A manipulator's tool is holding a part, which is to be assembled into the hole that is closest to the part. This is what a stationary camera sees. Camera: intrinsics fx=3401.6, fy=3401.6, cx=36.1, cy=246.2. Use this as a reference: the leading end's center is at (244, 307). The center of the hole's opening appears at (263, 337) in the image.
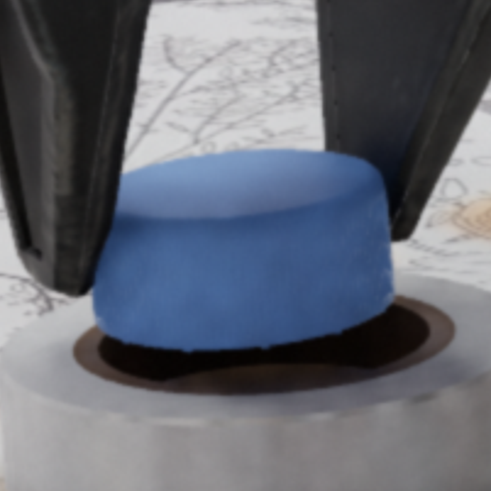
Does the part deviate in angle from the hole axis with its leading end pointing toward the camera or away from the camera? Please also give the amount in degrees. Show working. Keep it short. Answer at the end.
Leading end at (244, 307)
10 mm back along its center line: (236, 218)
If it were straight, that would be at (238, 217)
The difference has a component of 0.1 px toward the camera
At about 2.29 px/mm, that's 0.1 / 2.29 = 0.0 mm
Its back end leans asin(0.0 / 10) = 0° that way
Final answer: 0 deg
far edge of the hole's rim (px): (260, 293)
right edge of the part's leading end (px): (395, 294)
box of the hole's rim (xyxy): [97, 292, 428, 387]
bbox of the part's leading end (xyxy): [95, 265, 395, 352]
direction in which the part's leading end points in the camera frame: [0.10, 0.96, 0.25]
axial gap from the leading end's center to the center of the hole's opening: 3.3 mm
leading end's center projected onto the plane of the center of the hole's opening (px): (246, 336)
